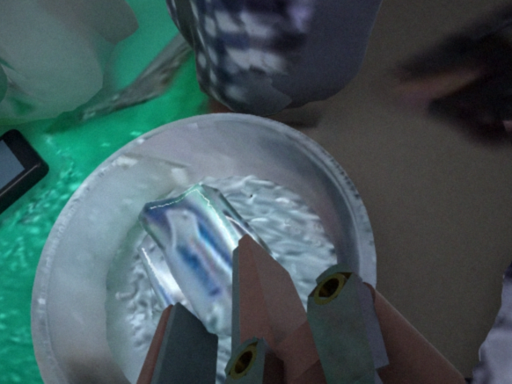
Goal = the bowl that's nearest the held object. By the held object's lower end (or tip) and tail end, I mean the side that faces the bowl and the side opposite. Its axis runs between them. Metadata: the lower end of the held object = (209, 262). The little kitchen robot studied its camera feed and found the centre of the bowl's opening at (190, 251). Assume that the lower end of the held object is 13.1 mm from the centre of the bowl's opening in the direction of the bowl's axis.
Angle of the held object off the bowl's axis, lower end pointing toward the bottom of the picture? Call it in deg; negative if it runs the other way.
-9
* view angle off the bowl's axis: 29 degrees
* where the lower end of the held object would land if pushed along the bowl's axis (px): (219, 274)
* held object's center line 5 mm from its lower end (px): (202, 260)
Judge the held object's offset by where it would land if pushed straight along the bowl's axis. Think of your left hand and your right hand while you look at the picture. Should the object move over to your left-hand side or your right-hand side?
It should move over to the left-hand side.
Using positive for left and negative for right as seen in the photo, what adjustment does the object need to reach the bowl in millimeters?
+12.5 mm
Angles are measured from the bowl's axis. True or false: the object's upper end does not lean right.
true
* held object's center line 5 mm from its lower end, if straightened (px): (205, 258)
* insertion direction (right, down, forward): [0.24, 0.52, 0.82]
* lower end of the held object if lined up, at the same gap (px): (179, 239)
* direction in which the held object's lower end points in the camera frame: [0.47, 0.33, 0.82]
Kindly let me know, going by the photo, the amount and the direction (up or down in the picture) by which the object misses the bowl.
Down, 10.5 mm
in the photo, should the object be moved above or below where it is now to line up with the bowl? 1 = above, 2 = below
1
